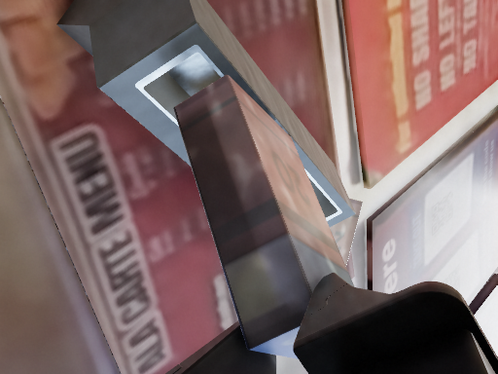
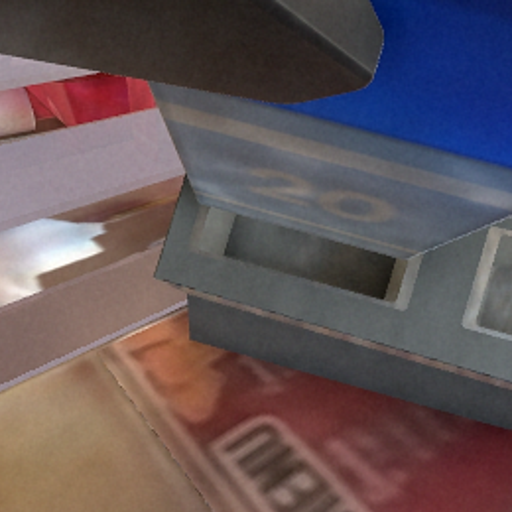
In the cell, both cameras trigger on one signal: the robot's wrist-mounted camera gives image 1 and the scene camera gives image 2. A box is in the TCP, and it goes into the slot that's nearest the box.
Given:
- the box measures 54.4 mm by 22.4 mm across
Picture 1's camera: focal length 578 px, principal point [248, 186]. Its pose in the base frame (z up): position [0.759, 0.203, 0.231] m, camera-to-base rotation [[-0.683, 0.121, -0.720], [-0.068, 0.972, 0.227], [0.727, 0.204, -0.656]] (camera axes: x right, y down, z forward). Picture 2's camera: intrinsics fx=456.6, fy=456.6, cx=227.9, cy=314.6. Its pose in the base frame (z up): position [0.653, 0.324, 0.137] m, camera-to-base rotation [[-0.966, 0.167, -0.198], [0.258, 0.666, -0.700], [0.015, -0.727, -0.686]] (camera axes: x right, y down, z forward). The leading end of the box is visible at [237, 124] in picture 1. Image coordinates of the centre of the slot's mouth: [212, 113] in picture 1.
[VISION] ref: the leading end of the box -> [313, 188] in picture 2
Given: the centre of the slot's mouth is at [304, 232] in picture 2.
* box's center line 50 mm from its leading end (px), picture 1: [281, 242]
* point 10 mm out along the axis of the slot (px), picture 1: [217, 131]
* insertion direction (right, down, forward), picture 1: [-0.24, -0.76, 0.61]
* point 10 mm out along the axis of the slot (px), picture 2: [303, 222]
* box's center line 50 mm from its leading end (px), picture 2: [362, 83]
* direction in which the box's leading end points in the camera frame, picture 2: [0.05, 0.02, 1.00]
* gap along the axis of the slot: 12.0 mm
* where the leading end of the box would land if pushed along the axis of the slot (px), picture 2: [313, 204]
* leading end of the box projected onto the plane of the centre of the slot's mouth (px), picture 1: [230, 102]
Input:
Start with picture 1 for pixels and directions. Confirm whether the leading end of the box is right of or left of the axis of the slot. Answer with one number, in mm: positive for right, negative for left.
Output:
7.9
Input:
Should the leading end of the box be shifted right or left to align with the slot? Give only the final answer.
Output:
left
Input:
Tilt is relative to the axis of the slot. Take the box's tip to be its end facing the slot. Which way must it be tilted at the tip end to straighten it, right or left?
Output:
right
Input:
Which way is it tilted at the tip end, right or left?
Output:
left
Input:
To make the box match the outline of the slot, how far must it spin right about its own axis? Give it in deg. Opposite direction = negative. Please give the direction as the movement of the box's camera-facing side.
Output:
1
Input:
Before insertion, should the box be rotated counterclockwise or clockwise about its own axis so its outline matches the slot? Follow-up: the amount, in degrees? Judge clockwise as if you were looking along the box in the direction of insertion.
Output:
clockwise, 1°
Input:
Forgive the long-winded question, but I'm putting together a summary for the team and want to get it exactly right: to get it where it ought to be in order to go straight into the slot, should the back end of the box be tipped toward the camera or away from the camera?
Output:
Toward
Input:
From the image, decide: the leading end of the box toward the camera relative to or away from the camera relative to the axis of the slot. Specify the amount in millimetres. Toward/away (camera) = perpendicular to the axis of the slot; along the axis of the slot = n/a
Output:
toward, 2.7 mm
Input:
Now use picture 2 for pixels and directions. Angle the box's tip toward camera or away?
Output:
toward
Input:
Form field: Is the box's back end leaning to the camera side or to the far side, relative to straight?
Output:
The back end leans 4° to the camera side.
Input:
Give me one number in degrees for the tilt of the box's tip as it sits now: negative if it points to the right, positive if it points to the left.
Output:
+8°
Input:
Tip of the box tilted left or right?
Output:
Left
